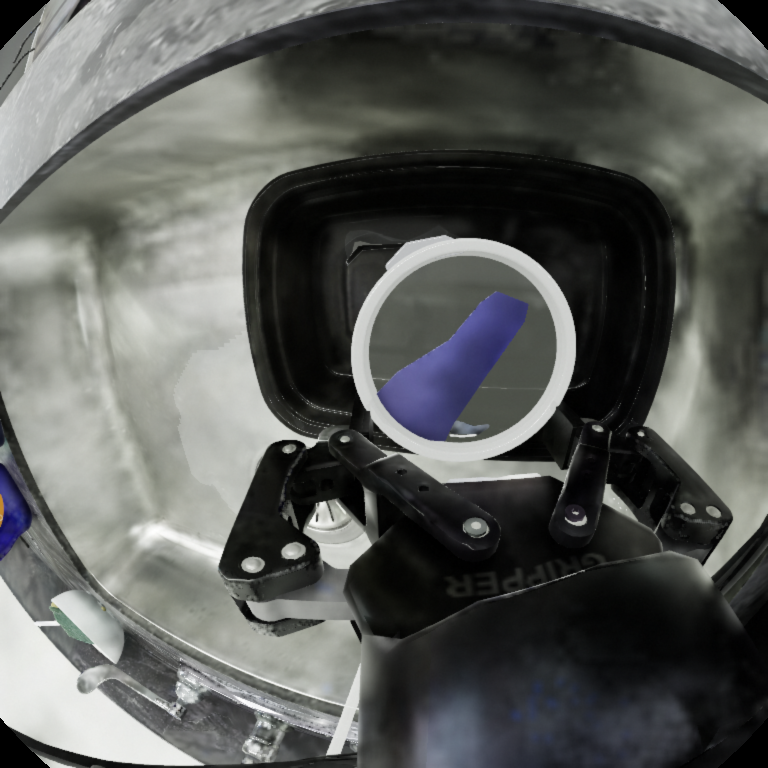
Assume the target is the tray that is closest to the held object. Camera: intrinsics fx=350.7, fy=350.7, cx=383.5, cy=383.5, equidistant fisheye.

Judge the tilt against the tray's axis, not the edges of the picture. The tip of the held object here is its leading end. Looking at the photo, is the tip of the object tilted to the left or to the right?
To the left.
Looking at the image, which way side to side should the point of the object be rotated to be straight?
Right
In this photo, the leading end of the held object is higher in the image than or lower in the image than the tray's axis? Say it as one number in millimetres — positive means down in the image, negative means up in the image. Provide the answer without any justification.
13.5
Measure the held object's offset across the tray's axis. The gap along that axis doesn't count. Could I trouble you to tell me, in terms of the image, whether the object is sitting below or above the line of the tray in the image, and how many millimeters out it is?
Below, 13.5 mm
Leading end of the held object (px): [463, 358]
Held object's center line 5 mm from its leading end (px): [465, 362]
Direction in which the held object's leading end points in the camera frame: [0.02, -0.34, 0.94]
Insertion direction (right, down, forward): [0.23, -0.36, 0.90]
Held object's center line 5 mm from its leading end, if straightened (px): [462, 362]
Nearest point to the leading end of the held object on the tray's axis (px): [452, 325]
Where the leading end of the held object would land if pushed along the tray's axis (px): [464, 344]
